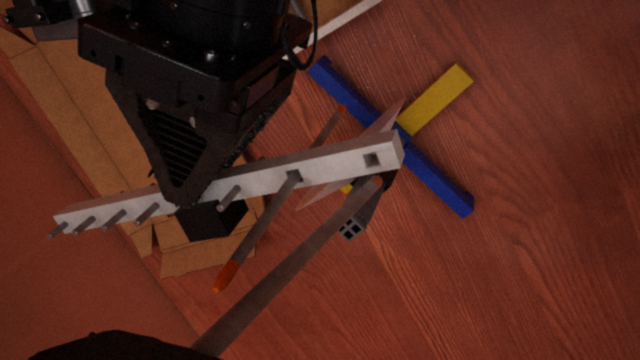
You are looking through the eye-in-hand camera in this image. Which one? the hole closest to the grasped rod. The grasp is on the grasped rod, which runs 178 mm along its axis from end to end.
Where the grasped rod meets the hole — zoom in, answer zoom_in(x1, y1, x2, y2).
zoom_in(330, 130, 430, 230)
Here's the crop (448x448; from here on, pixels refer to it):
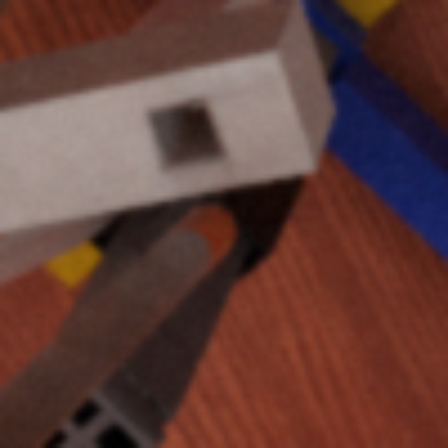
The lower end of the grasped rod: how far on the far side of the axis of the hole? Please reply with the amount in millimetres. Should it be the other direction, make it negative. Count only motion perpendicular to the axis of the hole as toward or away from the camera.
6.0
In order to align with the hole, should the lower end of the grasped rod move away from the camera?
no
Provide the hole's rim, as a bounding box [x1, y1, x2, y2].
[145, 101, 223, 169]
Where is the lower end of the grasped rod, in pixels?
[220, 220]
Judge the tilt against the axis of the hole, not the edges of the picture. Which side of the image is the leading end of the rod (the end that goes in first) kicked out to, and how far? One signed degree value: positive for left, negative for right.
-8°
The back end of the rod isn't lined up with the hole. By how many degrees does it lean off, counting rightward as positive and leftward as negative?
-8°
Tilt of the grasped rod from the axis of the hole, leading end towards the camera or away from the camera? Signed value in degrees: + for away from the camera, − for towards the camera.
12
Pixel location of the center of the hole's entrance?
[184, 136]
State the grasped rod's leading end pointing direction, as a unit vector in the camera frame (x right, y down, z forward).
[0.35, -0.24, 0.91]
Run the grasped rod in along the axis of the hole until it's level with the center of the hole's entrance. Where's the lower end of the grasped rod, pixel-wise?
[224, 209]
